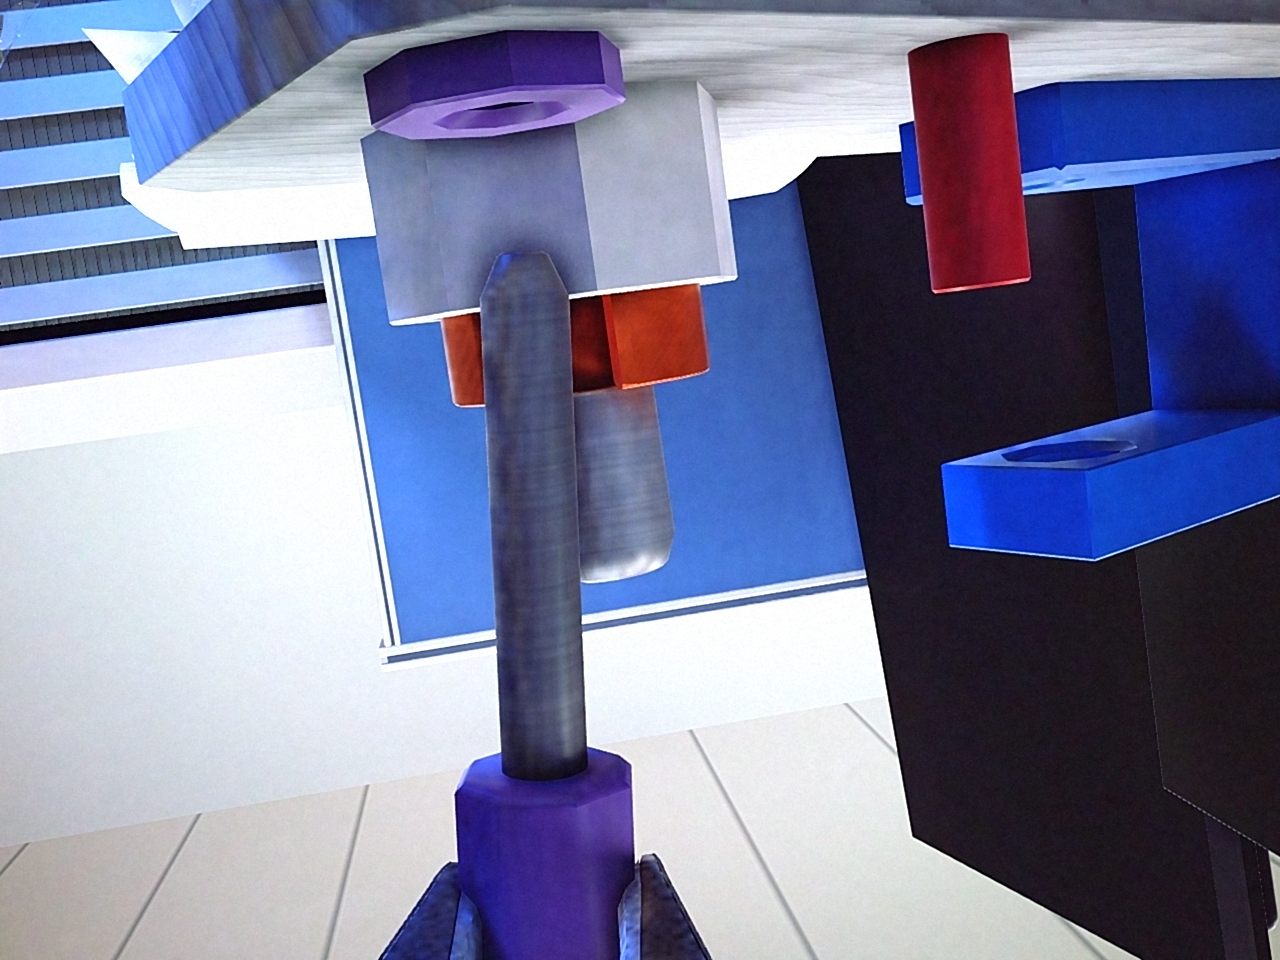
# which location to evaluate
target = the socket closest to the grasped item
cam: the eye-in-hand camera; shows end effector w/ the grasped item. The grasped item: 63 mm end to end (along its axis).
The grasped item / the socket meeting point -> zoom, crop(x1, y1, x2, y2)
crop(140, 0, 860, 720)
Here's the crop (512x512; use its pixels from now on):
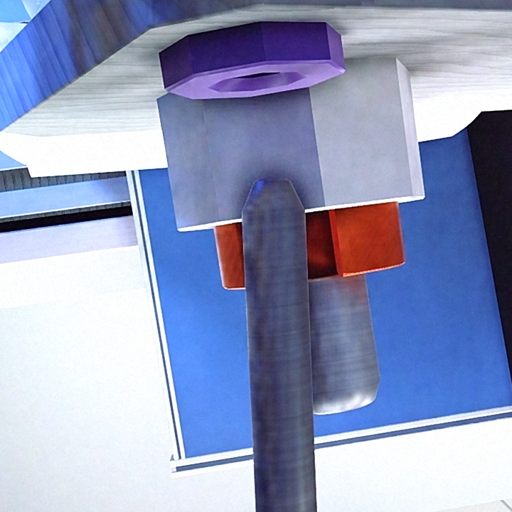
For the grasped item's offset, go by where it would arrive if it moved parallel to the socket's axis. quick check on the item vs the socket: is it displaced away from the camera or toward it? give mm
away from the camera, 1.7 mm
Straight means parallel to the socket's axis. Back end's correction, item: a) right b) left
a
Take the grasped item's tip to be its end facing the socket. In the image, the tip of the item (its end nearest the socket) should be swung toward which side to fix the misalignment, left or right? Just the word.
left
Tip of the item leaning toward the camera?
No
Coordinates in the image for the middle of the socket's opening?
[256, 82]
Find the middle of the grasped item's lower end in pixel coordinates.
[272, 179]
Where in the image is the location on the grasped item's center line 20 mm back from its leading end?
[279, 360]
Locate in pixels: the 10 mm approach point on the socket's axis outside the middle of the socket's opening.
[270, 176]
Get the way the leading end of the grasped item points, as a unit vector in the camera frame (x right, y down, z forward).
[-0.04, -1.00, -0.09]
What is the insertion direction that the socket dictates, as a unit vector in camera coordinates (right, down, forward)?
[-0.13, -0.98, -0.13]
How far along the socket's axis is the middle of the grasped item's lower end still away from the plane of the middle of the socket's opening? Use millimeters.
10.2 mm
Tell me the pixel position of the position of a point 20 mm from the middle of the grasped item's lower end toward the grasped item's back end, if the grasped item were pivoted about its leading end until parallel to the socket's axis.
[298, 357]
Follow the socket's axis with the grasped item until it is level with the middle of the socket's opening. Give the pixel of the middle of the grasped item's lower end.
[258, 84]
